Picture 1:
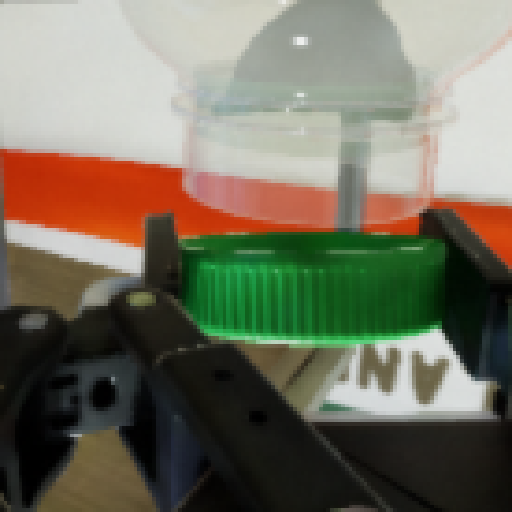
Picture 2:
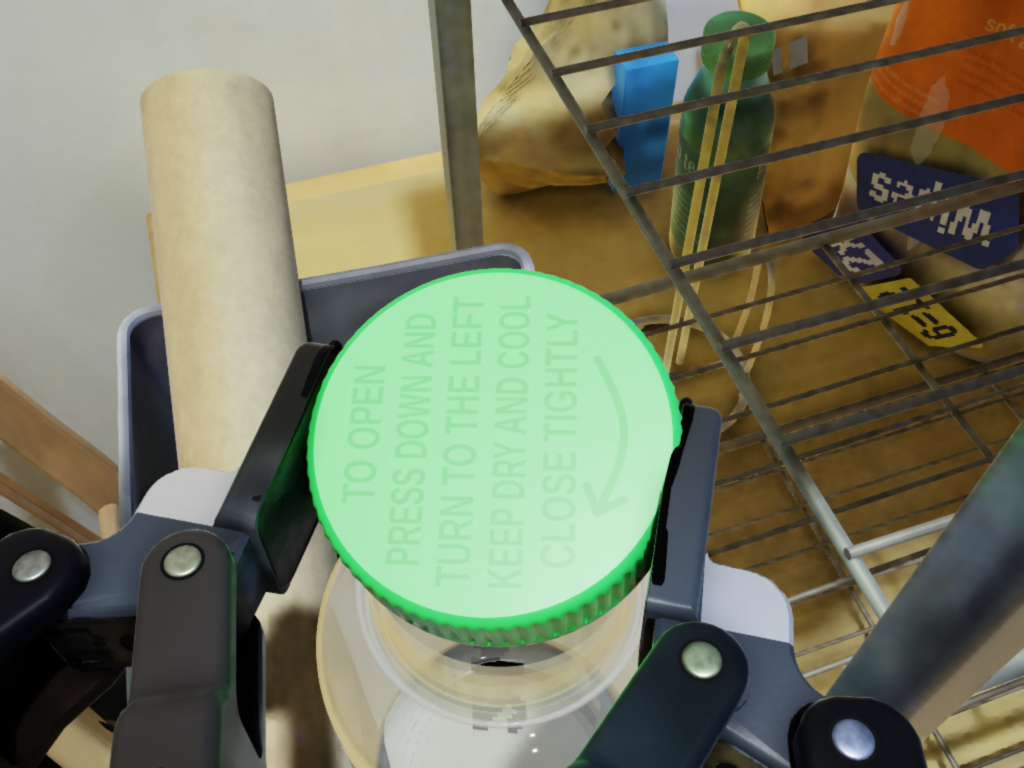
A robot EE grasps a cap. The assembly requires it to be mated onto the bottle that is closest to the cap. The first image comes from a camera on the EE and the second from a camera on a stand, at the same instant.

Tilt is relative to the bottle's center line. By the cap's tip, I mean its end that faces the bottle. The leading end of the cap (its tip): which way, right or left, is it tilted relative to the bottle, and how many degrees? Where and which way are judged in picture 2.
Right, 5°
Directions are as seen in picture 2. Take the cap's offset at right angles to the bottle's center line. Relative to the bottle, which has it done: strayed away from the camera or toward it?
away
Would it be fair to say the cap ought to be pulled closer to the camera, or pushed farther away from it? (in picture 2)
pulled
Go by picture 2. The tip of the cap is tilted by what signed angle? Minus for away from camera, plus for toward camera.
-16°
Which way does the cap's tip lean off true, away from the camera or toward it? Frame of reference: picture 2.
Away
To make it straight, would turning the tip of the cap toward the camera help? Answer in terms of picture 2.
Yes
